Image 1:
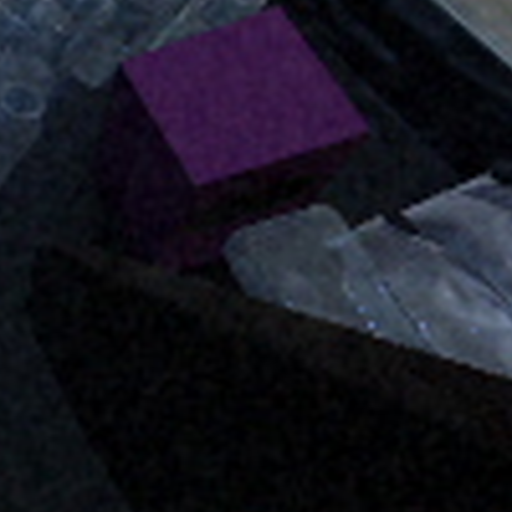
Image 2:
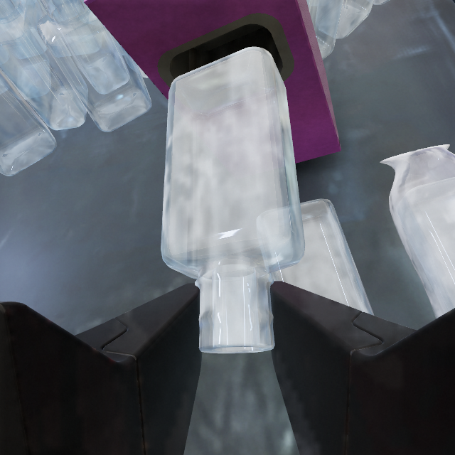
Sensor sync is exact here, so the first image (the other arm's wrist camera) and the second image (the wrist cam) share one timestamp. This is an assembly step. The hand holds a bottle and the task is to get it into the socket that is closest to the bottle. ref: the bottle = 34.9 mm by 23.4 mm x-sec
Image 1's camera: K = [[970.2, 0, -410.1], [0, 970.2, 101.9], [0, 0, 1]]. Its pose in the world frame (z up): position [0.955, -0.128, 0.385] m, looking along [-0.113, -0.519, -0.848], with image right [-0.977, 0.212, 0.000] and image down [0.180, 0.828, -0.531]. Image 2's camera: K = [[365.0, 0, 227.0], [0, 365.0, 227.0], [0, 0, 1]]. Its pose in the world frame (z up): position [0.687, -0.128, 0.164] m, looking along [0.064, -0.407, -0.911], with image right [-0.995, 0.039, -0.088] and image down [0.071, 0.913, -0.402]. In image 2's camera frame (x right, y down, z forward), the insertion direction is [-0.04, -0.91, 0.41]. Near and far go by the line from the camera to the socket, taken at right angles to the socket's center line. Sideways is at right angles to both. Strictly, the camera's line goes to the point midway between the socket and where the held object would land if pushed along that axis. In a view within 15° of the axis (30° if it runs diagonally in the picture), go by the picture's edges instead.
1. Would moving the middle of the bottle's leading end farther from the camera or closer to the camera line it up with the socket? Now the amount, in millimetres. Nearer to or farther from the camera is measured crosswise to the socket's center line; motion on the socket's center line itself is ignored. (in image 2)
3 mm farther

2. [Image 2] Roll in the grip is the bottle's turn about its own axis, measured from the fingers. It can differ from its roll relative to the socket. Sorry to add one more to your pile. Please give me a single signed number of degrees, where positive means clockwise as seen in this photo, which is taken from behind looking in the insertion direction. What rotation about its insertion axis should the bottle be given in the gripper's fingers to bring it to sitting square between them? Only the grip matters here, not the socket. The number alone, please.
25.0

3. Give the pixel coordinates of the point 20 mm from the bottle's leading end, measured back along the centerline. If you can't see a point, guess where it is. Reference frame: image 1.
(307, 278)

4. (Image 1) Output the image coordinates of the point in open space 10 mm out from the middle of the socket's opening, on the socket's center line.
(267, 228)

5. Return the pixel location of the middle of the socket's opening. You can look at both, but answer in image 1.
(251, 203)

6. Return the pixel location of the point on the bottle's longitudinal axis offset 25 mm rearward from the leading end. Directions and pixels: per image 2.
(229, 149)

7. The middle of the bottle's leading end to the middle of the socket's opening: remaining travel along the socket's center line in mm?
10 mm

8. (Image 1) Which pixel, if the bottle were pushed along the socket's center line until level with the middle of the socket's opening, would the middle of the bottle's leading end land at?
(256, 199)

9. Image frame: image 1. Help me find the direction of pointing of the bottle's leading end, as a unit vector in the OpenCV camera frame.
[-0.20, -0.83, 0.53]

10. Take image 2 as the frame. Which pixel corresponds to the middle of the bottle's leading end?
(227, 85)

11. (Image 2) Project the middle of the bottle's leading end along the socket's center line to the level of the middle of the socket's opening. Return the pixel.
(225, 61)

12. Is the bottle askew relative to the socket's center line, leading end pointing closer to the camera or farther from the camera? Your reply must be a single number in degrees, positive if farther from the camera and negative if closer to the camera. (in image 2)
0.3

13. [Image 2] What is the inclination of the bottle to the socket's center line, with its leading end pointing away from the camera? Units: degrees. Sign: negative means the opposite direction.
0.3

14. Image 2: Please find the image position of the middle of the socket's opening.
(226, 68)

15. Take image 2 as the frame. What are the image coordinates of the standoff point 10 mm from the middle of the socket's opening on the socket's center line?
(227, 91)

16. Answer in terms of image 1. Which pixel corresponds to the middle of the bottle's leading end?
(273, 225)

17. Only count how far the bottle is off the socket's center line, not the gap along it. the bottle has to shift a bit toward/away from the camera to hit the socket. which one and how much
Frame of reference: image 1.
away, 2 mm

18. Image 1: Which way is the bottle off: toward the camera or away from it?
Toward the camera, 2 mm.
